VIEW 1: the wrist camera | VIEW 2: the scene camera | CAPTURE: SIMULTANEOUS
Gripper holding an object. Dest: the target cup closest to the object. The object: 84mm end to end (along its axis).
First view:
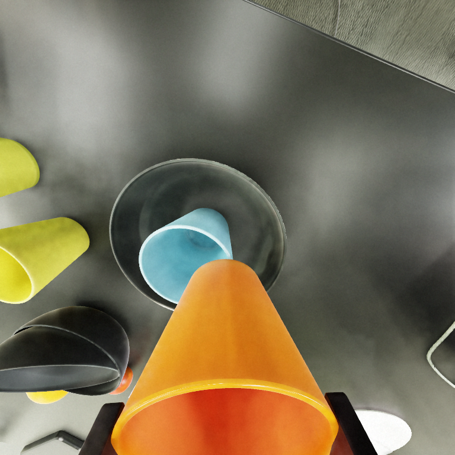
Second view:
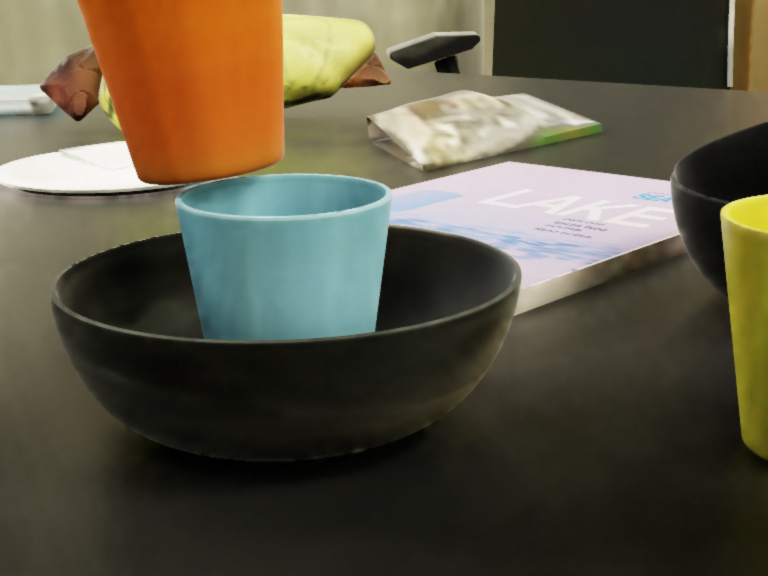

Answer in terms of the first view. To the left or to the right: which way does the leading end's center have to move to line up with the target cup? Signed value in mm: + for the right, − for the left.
-33.5

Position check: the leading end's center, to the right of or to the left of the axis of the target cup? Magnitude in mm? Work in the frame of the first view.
right, 33.5 mm

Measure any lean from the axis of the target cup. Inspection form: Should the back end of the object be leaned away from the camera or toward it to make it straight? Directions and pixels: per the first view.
The back end should be leaned 3.4° away from the camera.

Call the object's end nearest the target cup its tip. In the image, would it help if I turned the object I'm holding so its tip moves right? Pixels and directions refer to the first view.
Yes

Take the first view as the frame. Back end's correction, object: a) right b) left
b
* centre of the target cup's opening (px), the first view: [185, 270]
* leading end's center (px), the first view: [224, 288]
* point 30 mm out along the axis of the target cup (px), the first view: [171, 298]
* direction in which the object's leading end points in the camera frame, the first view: [-0.02, -0.37, 0.93]
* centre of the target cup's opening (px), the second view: [284, 193]
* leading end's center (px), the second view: [212, 169]
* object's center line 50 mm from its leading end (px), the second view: [188, 34]
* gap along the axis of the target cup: 5.9 mm
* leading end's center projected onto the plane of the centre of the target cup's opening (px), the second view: [213, 184]
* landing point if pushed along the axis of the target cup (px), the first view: [225, 283]
